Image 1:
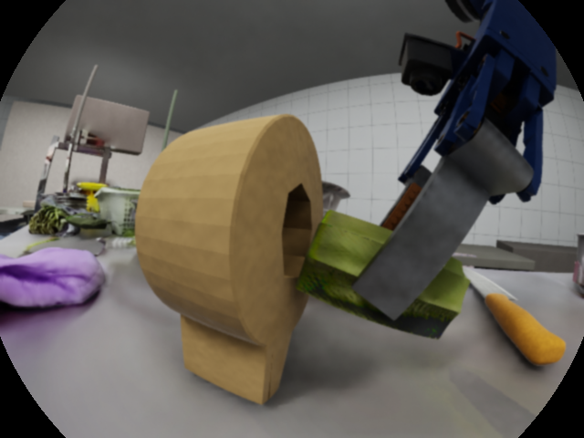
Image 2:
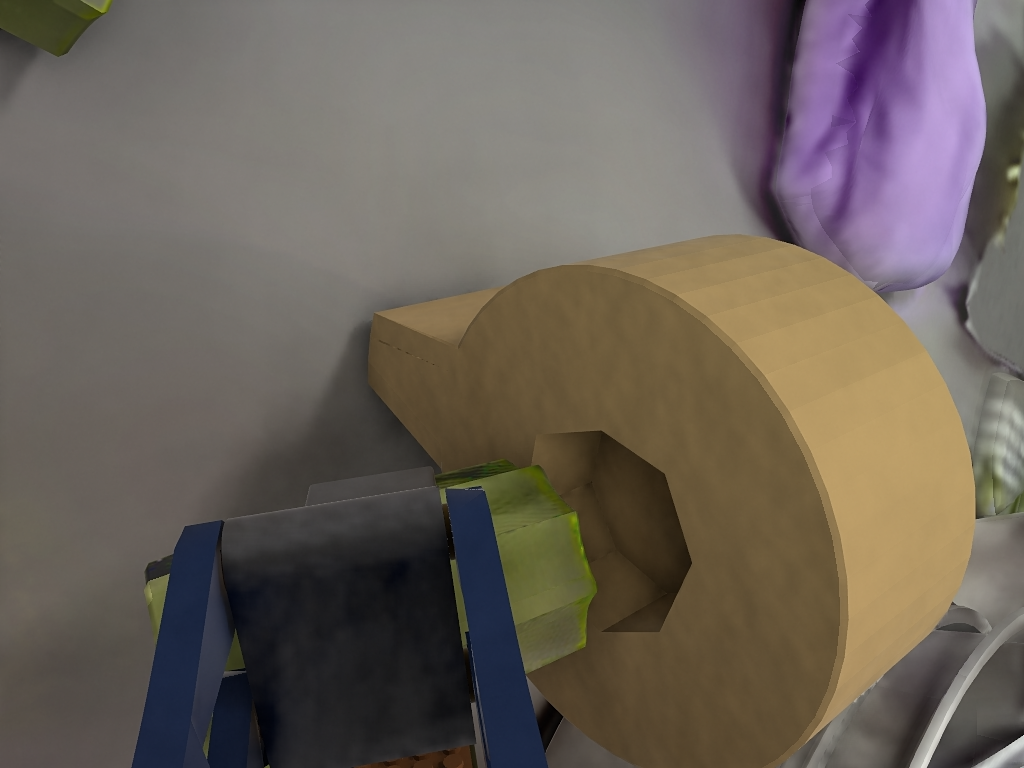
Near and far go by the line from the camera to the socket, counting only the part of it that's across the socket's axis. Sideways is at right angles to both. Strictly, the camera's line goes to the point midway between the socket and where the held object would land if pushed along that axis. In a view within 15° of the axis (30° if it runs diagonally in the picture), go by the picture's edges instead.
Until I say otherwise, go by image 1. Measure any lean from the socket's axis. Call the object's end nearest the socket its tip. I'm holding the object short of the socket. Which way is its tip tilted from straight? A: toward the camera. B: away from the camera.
A

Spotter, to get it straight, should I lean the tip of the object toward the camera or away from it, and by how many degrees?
Away from the camera, 7°

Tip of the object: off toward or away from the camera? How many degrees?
Toward, 7°

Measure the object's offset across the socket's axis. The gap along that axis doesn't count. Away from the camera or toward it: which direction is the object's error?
Away from the camera.

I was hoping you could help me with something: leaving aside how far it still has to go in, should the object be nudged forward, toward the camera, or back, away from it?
forward

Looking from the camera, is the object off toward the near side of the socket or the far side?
Far side

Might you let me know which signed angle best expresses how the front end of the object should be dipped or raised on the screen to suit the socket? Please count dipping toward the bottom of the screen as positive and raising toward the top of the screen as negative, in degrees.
+16°

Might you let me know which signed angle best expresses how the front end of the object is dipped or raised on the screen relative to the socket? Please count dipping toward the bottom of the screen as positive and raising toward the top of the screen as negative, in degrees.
-16°

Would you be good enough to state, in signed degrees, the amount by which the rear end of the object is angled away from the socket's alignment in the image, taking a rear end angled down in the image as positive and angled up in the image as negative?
+16°

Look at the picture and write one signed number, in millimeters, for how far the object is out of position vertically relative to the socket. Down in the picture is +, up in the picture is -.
+7 mm

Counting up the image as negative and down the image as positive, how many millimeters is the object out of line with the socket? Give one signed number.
+7 mm

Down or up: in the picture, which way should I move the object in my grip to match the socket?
up
